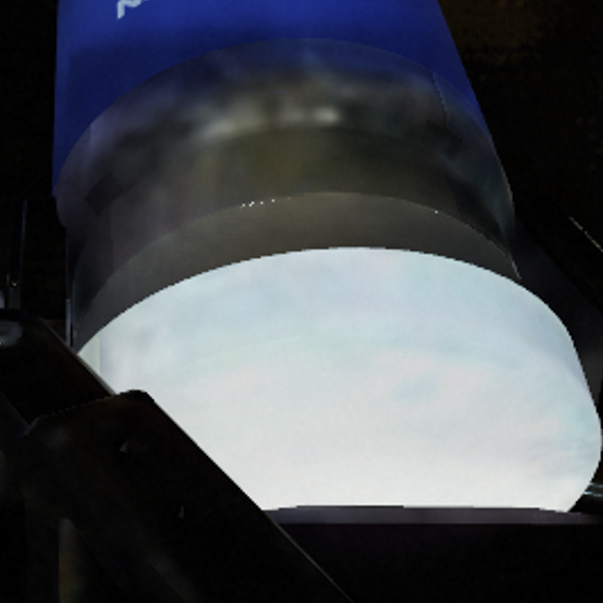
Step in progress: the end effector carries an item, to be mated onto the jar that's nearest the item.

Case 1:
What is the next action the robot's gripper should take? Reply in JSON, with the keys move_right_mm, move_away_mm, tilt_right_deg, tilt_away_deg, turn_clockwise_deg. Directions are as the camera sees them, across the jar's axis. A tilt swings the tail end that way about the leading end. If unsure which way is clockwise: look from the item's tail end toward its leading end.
{"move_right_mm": -0.1, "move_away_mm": -4.7, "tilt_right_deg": 1, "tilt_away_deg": -3, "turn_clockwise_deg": 0}

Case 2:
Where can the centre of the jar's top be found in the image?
(297, 356)

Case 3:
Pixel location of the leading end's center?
(308, 409)

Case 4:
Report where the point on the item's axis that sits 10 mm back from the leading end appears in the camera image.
(321, 481)

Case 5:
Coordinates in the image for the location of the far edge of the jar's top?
(321, 476)

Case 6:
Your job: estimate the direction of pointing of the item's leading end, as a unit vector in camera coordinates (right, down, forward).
[-0.01, -0.70, 0.72]

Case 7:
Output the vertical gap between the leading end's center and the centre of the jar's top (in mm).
5.1 mm

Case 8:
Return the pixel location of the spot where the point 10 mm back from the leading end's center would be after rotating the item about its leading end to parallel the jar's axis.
(322, 478)

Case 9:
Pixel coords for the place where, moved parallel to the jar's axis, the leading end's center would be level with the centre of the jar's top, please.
(302, 377)

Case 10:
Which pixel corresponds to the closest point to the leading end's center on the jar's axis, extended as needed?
(303, 388)

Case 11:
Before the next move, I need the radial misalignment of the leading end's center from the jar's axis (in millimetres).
4.7 mm
